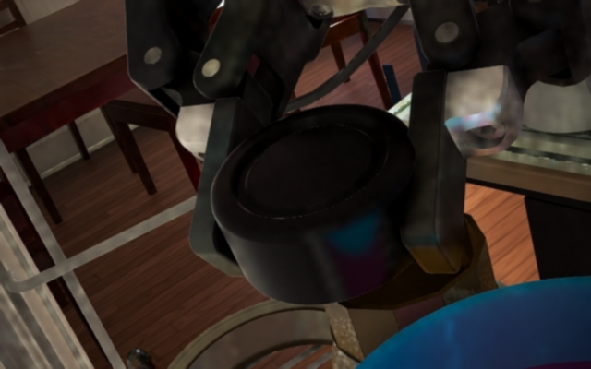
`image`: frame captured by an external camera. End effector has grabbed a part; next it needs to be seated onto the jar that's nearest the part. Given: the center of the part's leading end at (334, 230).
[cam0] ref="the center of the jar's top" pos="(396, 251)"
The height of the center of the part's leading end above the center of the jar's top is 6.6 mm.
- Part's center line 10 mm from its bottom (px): (321, 196)
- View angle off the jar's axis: 55°
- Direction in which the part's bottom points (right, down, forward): [0.30, 0.76, 0.58]
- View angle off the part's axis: 50°
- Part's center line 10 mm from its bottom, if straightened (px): (321, 192)
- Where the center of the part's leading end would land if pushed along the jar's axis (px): (342, 253)
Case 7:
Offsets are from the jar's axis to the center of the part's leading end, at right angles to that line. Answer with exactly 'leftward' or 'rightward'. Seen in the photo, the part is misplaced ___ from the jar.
leftward
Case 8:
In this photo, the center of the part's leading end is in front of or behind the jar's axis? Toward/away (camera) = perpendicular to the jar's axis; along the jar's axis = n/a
Behind
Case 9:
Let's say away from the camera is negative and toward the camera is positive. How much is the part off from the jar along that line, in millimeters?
-6 mm
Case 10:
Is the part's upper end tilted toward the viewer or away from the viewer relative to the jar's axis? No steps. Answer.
Toward
